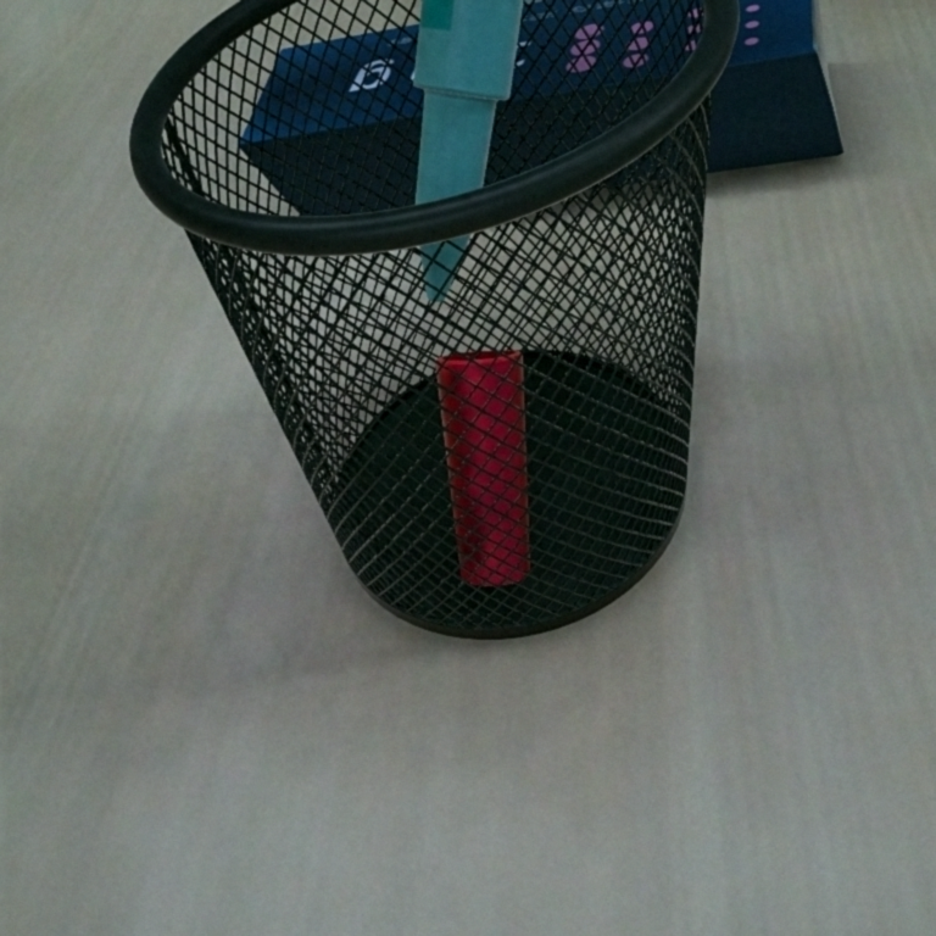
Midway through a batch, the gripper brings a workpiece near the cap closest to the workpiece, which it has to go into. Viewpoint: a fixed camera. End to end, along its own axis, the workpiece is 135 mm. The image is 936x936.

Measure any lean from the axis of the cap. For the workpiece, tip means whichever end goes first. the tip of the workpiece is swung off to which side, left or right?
left
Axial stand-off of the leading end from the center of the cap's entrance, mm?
11.1 mm
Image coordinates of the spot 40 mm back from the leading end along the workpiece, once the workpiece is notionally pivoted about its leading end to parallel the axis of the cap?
(414,63)
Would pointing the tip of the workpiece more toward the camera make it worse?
No
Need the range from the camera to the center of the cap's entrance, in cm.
18.0 cm
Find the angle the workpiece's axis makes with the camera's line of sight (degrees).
77 degrees
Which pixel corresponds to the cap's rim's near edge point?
(479,359)
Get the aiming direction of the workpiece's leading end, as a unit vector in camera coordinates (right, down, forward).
[-0.13, 0.91, 0.38]
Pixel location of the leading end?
(435,300)
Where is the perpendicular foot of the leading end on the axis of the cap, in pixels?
(473,295)
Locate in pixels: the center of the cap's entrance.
(478,355)
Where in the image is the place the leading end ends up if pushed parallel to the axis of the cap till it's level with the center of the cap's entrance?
(440,361)
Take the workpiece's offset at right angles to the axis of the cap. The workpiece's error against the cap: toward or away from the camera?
Toward
